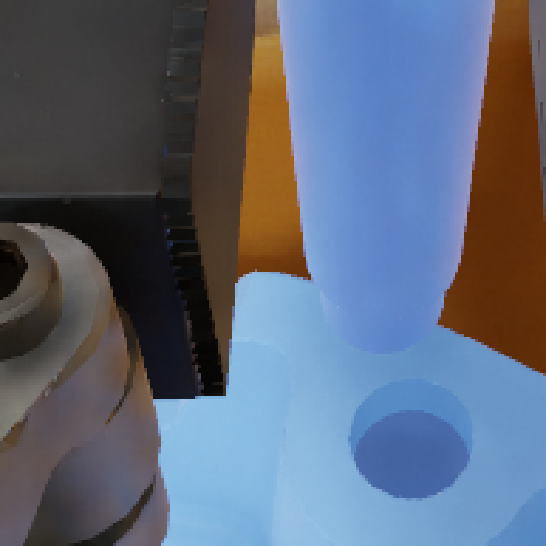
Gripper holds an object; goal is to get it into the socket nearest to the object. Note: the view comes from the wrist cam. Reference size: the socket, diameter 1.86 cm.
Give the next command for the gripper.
Tilt the object's tail end 8° to the far side, pivoting on its bottom. Shift the object 3.8 mm right and 12.9 mm to the near side. Then push it straight in.
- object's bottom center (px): [382, 295]
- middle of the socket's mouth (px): [411, 437]
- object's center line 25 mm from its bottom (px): [383, 230]
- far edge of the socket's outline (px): [409, 378]
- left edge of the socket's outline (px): [349, 439]
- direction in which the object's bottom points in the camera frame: [-0.03, 0.51, 0.86]
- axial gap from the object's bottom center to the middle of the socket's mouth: 21.5 mm
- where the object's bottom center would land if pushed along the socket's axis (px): [385, 358]
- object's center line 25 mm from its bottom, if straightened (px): [379, 208]
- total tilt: 8°
